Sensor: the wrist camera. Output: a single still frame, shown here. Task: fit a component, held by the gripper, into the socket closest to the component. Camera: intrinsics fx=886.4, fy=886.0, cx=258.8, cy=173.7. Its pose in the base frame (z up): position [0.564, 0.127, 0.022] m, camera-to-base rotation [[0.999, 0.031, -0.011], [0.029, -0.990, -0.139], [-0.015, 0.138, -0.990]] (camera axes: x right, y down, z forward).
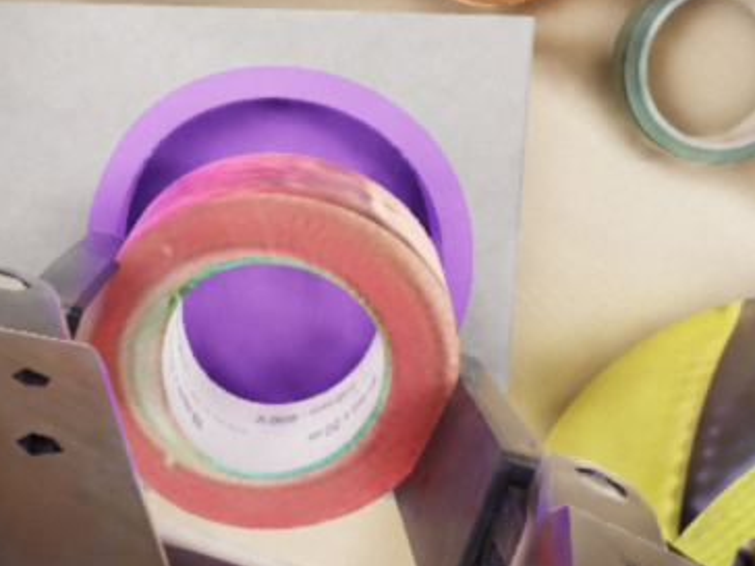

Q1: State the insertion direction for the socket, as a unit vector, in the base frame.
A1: [0.00, 0.00, -1.00]
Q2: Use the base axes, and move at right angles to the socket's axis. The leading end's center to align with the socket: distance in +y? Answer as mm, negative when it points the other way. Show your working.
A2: Move right ≈ -0.5 mm, along [1.00, 0.03, 0.00]
Move down in the image ≈ -4.2 mm, along [0.03, -1.00, 0.00]
y: -0.5 × 0.03 + -4.2 × -1.0 = 4.2 mm
Answer: 4.2
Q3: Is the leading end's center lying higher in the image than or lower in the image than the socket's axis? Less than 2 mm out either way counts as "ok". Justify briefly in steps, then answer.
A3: Leading end at (276, 314), socket at (273, 270)
Gap along the axis ≈ 10.7 mm
Pushed straight in, it lands at (276, 295)
Its miss has a component of 25.0 px down in the image
Scale that way ≈ 5.93 px/mm
Offset = 25.0 / 5.93 = 4.2 mm
Answer: lower
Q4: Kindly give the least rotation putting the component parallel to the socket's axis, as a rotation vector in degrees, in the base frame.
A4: [-11, 4, 0]
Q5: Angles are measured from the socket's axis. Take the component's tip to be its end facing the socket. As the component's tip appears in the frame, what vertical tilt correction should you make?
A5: Tip tilted down
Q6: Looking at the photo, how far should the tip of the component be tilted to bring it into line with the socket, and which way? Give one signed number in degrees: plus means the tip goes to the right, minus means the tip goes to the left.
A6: -4°
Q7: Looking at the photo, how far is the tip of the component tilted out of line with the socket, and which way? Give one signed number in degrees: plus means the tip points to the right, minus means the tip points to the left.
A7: 4°
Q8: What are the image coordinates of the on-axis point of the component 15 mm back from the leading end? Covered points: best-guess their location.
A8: (269, 366)
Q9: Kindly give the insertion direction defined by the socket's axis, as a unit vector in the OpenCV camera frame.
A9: [0.02, -0.14, 0.99]
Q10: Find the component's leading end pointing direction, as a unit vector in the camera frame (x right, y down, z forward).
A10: [0.08, -0.32, 0.94]
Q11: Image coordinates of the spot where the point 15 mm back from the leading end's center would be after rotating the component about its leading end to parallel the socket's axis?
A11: (276, 347)
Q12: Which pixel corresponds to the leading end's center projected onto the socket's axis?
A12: (273, 287)
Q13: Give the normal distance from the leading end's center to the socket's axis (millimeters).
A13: 4.2 mm
